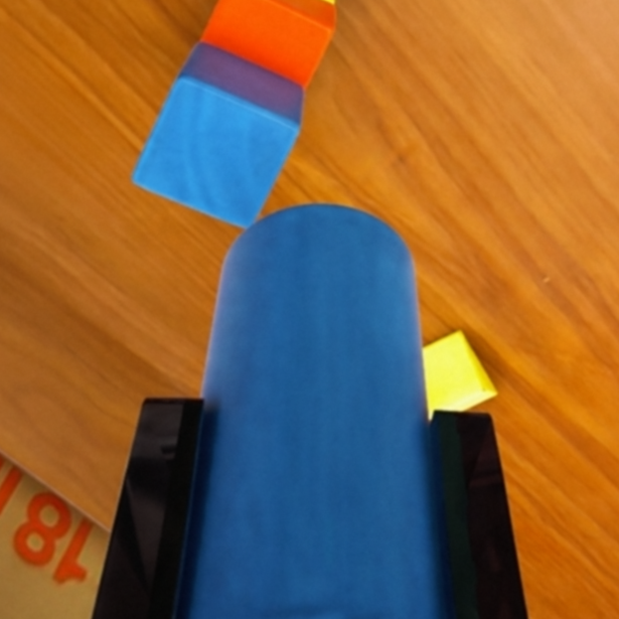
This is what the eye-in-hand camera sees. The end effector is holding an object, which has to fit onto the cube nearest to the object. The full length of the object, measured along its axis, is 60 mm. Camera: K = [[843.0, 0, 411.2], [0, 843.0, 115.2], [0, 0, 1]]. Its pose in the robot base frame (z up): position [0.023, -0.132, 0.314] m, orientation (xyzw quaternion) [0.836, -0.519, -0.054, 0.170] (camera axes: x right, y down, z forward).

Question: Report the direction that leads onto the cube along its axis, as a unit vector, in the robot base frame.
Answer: [0.00, 0.00, -1.00]
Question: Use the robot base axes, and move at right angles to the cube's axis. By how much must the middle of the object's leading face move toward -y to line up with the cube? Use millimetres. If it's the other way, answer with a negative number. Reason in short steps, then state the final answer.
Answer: Move to the right ≈ -22.8 mm, along [0.24, -0.97, 0.00]
Move away from the viewer ≈ 10.8 mm, along [-0.97, -0.24, 0.00]
y: -22.8 × -0.97 + 10.8 × -0.24 = 19.5 mm
Answer: -19.5
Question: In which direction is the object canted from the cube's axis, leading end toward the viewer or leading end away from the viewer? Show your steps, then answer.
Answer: Leading end at (319, 275)
50 mm back along its center line: (308, 603)
If it were straight, that would be at (310, 532)
The difference has a component of 81.5 px away from the viewer
At about 7.5 px/mm, that's 81.5 / 7.5 = 10.9 mm
Its tail end leans asin(10.9 / 50) = 13° that way, so its leading end points toward the viewer
Answer: toward
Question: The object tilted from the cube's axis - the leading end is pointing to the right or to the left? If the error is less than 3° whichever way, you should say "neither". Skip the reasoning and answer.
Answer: neither
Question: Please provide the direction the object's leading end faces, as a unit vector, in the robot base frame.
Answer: [0.20, 0.09, -0.98]
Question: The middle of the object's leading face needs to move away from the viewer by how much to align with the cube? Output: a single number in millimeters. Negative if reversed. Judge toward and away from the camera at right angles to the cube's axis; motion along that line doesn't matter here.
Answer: 10.8
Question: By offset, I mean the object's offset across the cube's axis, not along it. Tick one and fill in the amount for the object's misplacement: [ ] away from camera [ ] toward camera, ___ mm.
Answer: Toward camera, 10.8 mm
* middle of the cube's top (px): (214, 156)
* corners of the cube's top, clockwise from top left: (177, 72), (303, 127), (249, 233), (127, 184)
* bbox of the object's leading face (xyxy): [222, 200, 414, 342]
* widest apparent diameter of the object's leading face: 192 px
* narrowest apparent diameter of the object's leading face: 142 px
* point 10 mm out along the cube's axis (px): (208, 174)
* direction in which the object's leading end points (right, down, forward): [-0.07, -0.54, 0.84]
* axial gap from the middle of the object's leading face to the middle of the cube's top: 63.0 mm
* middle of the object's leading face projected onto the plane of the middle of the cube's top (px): (323, 131)
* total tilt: 13°
